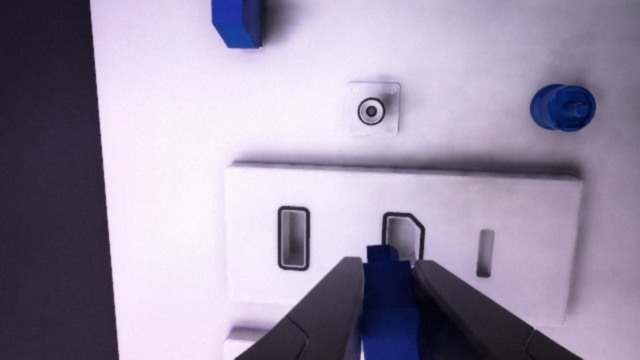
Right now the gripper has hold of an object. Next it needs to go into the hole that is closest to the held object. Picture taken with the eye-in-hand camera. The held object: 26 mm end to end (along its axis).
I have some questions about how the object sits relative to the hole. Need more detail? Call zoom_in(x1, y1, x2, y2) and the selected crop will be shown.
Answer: zoom_in(280, 120, 520, 360)
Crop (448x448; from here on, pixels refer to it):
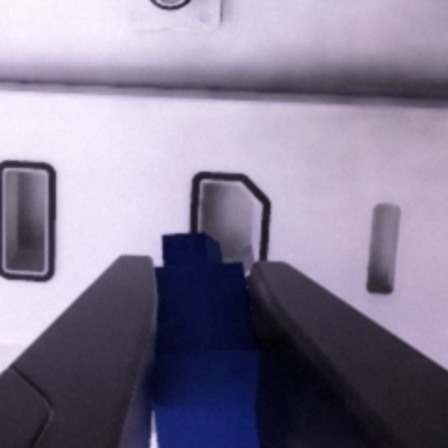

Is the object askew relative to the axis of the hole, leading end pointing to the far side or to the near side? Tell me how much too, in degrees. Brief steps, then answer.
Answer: If it were straight, the object would be seen about 23° from end-on
It's seen about 38° from end-on
Its rear end leans 38 - 23 = 15° to the far side, so its leading end points to the near side
=> near side, 15°

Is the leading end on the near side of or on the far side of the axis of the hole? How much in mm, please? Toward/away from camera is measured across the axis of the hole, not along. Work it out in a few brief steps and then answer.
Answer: Leading end at [193, 281], hole at [228, 233]
Gap along the axis ≈ 32.2 mm
Pushed straight in, it lands at [193, 210]
Its miss has a component of 24.4 px to the near side
Scale that way ≈ 5.32 px/mm
Offset = 24.4 / 5.32 = 4.6 mm
=> near side, 4.6 mm

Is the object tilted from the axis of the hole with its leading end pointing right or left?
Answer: left

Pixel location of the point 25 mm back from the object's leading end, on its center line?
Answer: [207, 415]

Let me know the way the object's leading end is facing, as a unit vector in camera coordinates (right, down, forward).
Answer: [0.06, -0.44, 0.89]

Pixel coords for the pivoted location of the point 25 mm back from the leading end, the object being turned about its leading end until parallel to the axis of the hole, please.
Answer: [193, 367]
